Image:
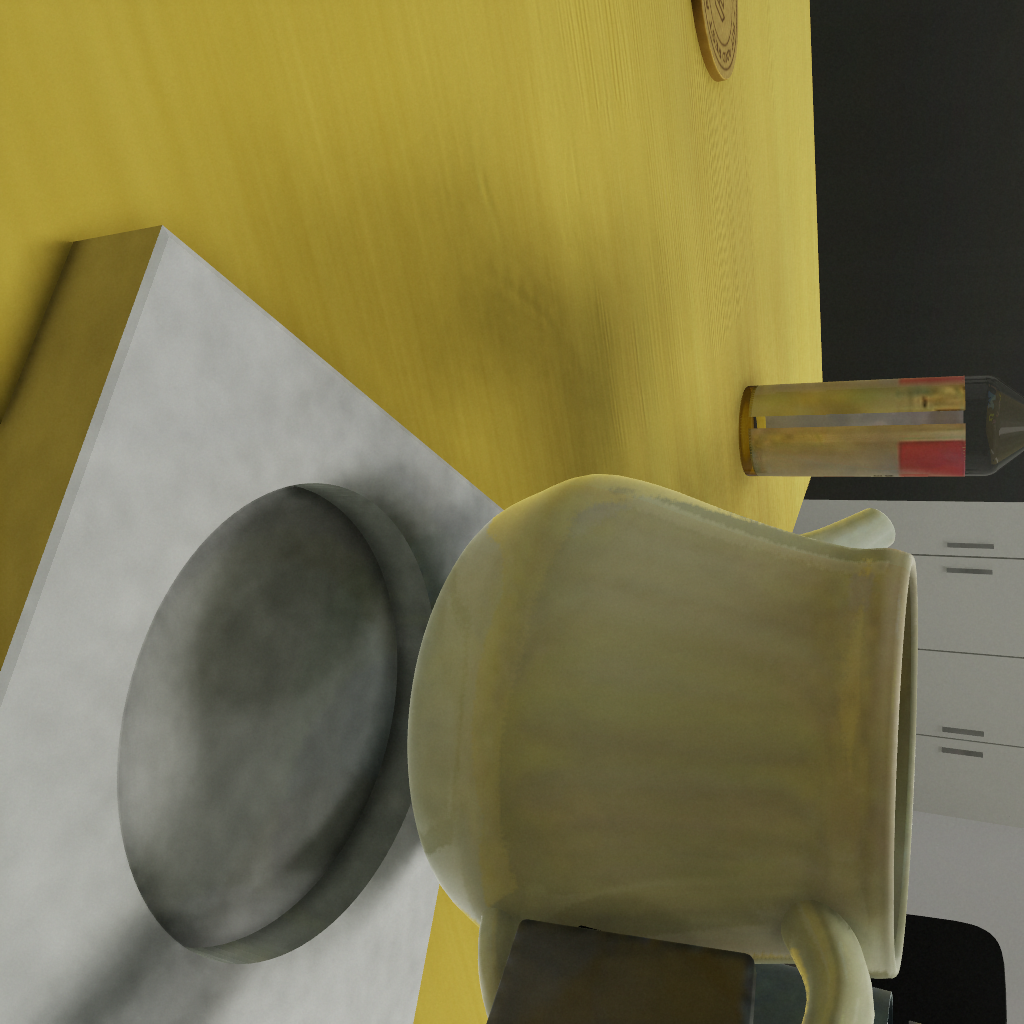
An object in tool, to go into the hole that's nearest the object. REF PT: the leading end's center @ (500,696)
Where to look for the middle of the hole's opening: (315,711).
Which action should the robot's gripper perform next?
Move the object 8 mm toward the bottom of the picture and 22 mm nearer to the camera. Then push it straight in.

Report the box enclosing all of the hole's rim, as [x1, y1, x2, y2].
[118, 484, 436, 963]

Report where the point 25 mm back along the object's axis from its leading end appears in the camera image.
(623,714)

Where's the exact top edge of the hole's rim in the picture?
(357,493)

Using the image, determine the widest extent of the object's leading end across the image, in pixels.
359

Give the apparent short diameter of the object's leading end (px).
164

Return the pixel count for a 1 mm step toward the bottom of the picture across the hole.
5.7

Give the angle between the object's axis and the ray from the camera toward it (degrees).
62

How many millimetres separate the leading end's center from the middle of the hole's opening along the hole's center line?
26 mm

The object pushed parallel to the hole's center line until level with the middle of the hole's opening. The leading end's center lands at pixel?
(388,681)
